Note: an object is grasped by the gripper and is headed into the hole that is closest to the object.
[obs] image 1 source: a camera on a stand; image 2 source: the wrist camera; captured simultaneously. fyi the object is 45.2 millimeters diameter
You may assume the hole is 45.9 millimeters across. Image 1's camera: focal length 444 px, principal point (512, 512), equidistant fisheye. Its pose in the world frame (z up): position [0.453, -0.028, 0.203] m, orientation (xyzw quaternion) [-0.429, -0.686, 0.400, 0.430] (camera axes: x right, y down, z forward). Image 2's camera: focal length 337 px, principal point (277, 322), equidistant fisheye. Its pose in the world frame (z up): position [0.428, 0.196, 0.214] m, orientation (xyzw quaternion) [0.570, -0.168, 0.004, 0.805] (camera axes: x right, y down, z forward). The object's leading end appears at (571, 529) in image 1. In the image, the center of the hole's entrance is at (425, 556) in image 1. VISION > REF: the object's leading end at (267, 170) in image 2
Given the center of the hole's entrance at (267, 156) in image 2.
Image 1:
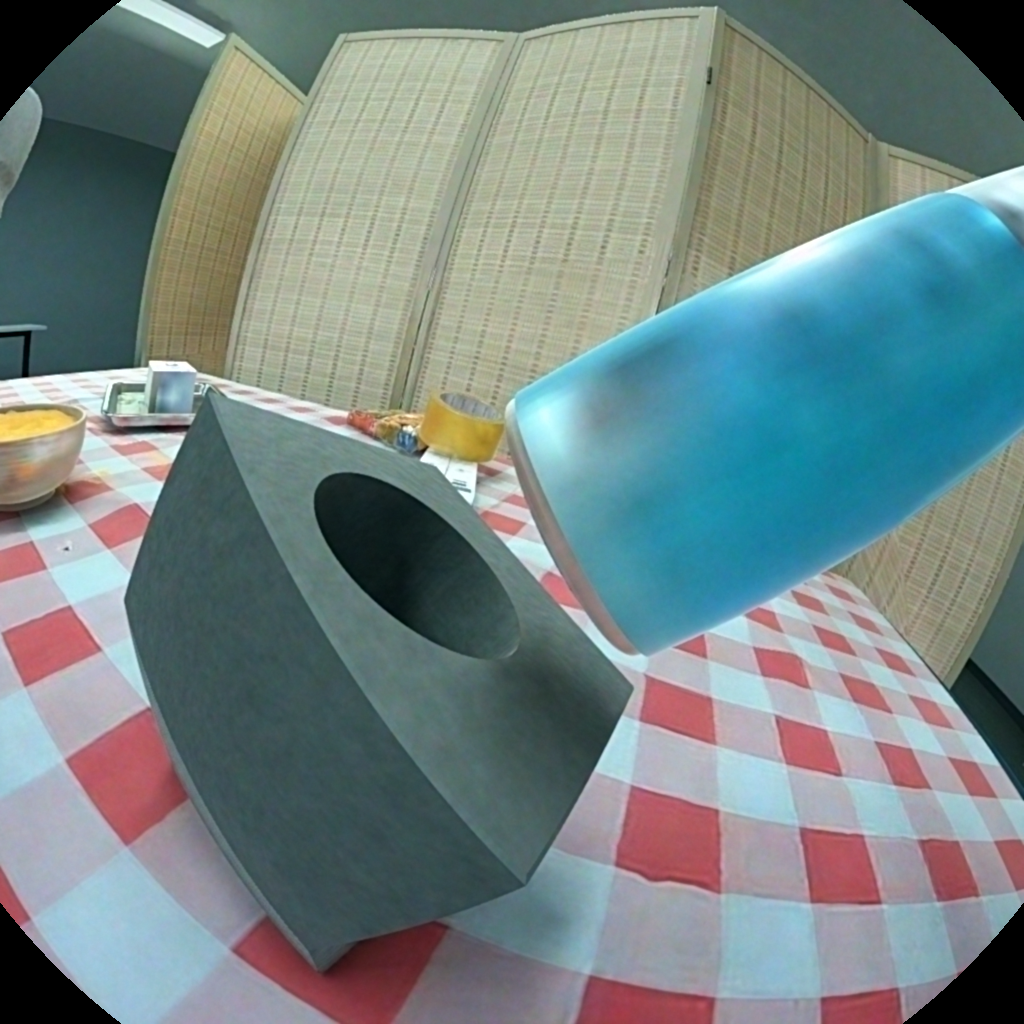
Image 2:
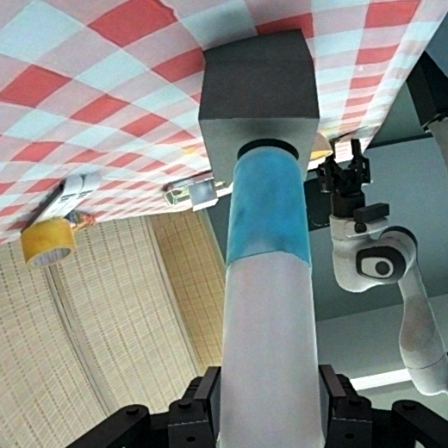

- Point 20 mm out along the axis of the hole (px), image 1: (498, 474)
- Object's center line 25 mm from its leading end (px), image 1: (714, 456)
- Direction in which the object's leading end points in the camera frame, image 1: [-0.84, 0.44, 0.30]
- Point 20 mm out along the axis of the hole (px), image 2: (268, 179)
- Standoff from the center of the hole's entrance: 2.2 cm
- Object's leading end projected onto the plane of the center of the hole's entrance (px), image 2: (267, 144)
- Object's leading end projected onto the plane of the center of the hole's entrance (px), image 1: (479, 622)
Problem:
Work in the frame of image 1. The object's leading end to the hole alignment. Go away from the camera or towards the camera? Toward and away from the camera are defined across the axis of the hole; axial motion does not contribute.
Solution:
Away
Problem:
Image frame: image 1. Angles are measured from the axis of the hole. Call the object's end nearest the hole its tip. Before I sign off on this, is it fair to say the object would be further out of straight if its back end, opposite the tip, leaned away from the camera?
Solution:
No
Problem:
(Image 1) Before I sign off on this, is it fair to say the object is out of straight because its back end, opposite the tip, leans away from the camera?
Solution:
No
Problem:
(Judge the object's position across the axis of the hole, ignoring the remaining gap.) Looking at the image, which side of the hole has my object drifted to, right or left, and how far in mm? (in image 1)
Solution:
Right, 15 mm
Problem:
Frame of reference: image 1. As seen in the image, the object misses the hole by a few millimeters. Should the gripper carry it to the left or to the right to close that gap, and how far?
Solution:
To the left, 15 mm
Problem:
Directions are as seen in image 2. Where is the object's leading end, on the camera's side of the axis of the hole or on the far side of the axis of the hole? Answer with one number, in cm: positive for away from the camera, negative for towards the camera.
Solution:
-1.6
